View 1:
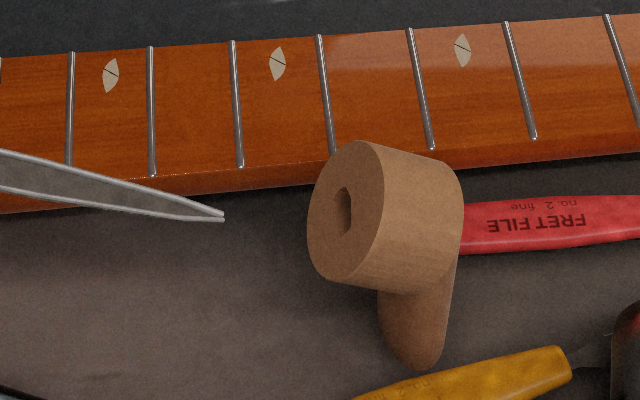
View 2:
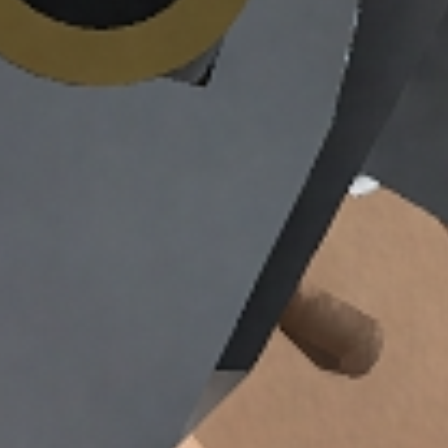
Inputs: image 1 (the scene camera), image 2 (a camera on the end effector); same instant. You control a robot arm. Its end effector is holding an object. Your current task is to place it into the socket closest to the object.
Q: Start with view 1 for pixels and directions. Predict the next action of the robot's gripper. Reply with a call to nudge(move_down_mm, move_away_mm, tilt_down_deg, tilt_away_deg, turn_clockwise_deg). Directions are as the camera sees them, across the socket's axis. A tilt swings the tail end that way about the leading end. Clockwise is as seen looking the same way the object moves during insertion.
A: nudge(-7.6, 4.0, 0, 4, 0)
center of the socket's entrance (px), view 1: (343, 209)
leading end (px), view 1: (223, 217)
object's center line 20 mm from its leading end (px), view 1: (142, 199)
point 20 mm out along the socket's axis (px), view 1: (270, 193)
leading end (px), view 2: (350, 185)
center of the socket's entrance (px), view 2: (323, 330)
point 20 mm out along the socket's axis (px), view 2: (383, 283)
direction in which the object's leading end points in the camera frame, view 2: [-0.23, 0.41, 0.88]
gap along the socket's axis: 32.1 mm
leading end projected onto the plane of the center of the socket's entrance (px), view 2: (258, 271)
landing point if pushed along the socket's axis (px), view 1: (345, 243)
